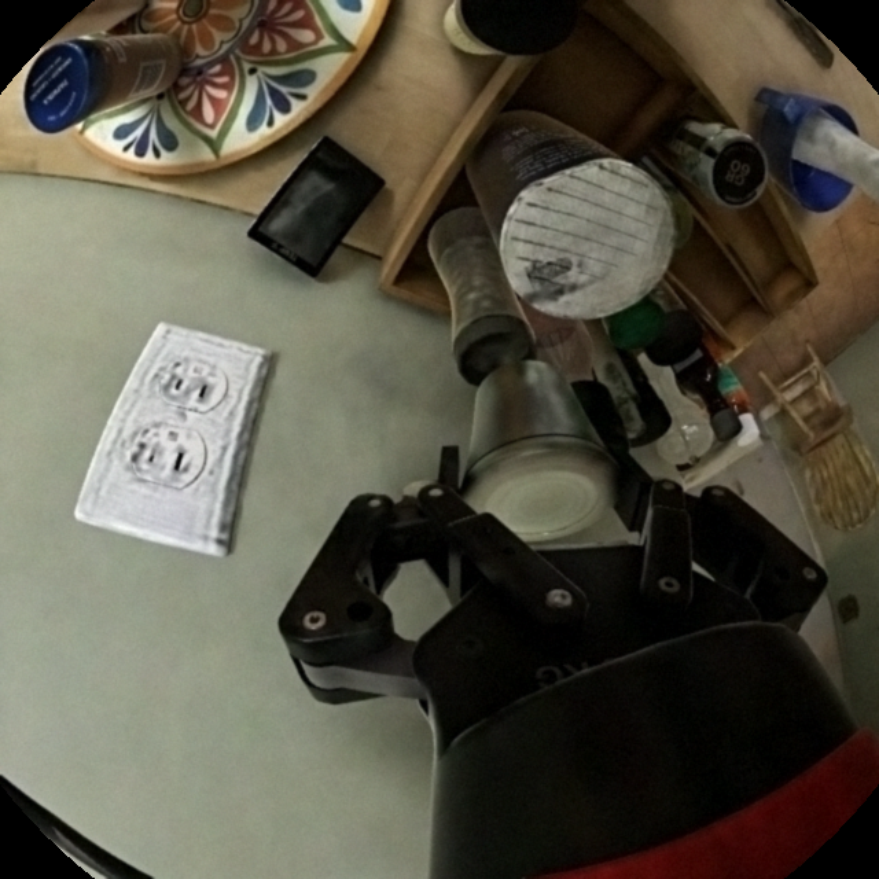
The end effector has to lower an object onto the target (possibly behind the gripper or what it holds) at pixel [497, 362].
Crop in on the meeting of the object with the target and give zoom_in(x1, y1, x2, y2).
zoom_in(340, 220, 700, 580)
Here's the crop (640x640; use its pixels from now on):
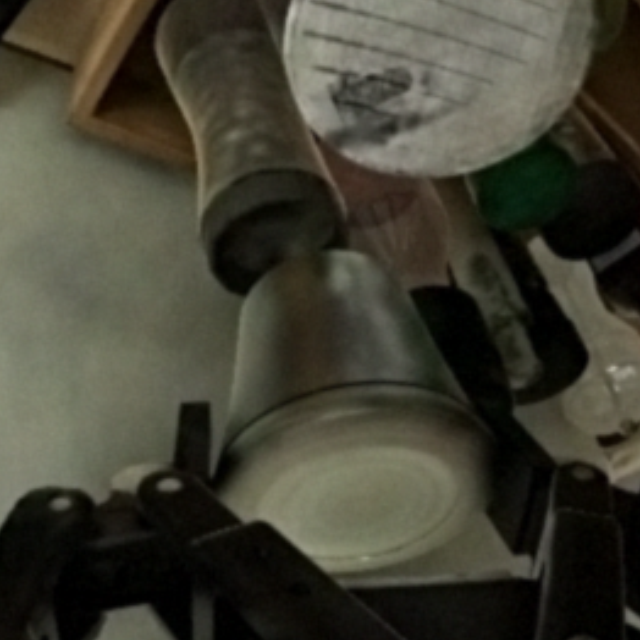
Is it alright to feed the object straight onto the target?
Not yet. Swing the object's back end 2 degrees to the right and 10 degrees away from the viewer, pivoting on its leading end. Move the object 8.8 mm to the left. Then push it straight on.
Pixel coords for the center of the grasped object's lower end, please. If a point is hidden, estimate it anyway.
(326, 320)
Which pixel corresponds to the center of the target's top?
(279, 253)
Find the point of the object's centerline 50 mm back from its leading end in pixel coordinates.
(352, 468)
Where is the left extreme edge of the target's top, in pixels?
(209, 270)
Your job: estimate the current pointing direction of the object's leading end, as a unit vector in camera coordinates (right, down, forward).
[0.03, -0.74, 0.68]
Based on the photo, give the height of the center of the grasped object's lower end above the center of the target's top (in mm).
28.7 mm
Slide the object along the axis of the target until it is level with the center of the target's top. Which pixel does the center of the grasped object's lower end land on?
(307, 247)
